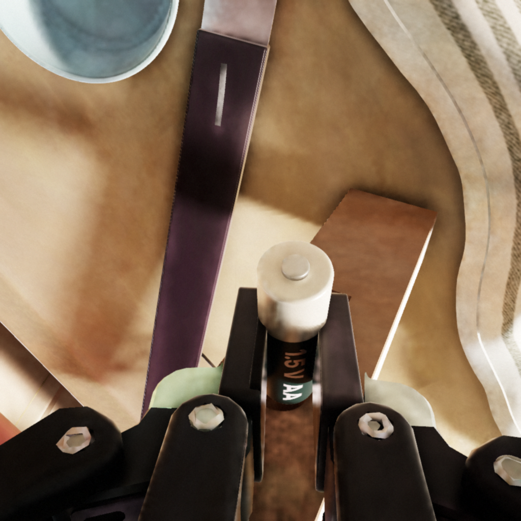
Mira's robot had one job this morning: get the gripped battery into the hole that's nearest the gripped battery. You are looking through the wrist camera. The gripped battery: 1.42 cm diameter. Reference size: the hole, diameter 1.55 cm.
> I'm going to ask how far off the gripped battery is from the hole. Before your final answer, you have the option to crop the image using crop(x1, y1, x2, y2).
crop(150, 170, 450, 470)
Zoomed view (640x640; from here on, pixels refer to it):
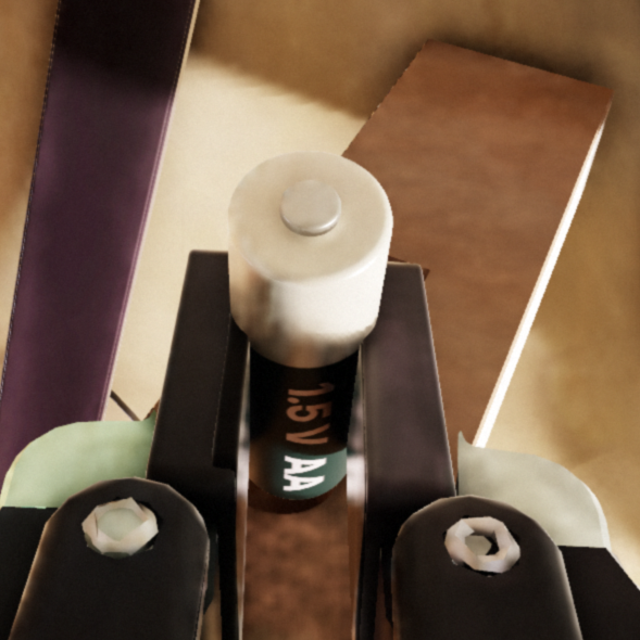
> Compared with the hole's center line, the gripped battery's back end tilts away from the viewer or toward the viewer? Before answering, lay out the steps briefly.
If it were straight, the gripped battery would be seen about 42° from end-on
It's seen about 24° from end-on
Its back end leans 42 - 24 = 18° toward the viewer, so its leading end points away from the viewer
Final answer: Toward
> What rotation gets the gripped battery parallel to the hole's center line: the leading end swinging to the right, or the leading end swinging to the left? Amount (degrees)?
2° left
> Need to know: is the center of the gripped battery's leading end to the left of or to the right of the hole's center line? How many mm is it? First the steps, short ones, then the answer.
Leading end at (294, 446), hole at (276, 462)
Gap along the axis ≈ 3.1 mm
Pushed straight in, it lands at (291, 464)
Its miss has a component of 15.0 px to the right
Scale that way ≈ 8.23 px/mm
Offset = 15.0 / 8.23 = 1.8 mm
Final answer: 1.8 mm right
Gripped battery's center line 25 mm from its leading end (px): (301, 347)
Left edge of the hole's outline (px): (214, 450)
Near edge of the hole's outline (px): (268, 512)
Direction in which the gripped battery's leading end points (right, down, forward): [0.02, 0.59, 0.81]
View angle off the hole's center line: 42°
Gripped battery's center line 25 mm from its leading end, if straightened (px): (320, 288)
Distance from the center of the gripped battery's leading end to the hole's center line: 1.8 mm
